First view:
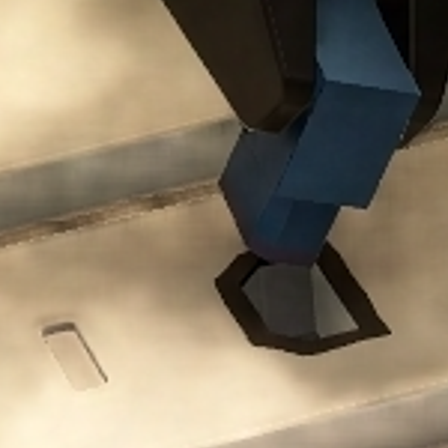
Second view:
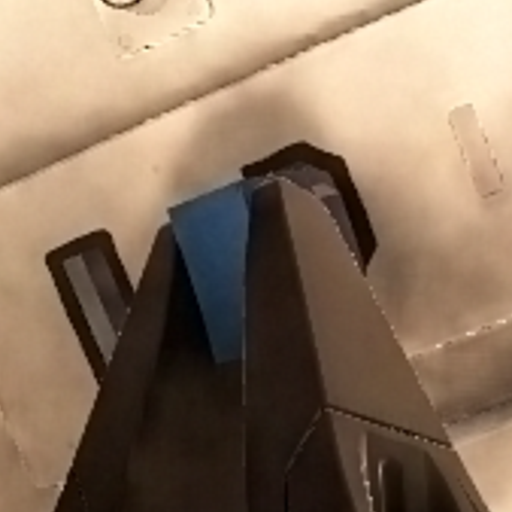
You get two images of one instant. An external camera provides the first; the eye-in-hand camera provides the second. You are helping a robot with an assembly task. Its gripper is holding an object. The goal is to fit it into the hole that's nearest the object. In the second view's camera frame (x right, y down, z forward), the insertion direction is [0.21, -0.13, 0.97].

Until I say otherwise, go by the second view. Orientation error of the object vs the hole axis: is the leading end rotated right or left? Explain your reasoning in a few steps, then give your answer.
Leading end at (331, 241)
20 mm back along its center line: (256, 265)
If it were straight, that would be at (320, 264)
The difference has a component of 65.4 px left
At about 7.74 px/mm, that's 65.4 / 7.74 = 8.4 mm
Its tail end leans asin(8.4 / 20) = 25° that way, so its leading end points right
Final answer: Right
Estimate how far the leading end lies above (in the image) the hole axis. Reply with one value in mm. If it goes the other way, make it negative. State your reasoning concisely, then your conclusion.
Leading end at (331, 241), hole at (314, 220)
Gap along the axis ≈ 9.6 mm
Pushed straight in, it lands at (335, 232)
Its miss has a component of 11.6 px toward the bottom of the picture
Scale that way ≈ 6.48 px/mm
Offset = 11.6 / 6.48 = 1.8 mm
Final answer: -1.8
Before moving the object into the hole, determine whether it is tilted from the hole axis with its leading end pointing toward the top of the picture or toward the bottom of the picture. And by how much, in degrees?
Up, 2 deg
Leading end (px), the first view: (262, 220)
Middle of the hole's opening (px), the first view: (295, 297)
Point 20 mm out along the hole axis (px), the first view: (283, 151)
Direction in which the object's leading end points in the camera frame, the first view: [-0.34, 0.77, 0.54]
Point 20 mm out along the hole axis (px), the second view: (302, 238)
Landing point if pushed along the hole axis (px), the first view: (268, 289)
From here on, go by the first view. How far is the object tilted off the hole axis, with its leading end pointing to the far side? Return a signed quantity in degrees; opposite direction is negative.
+1
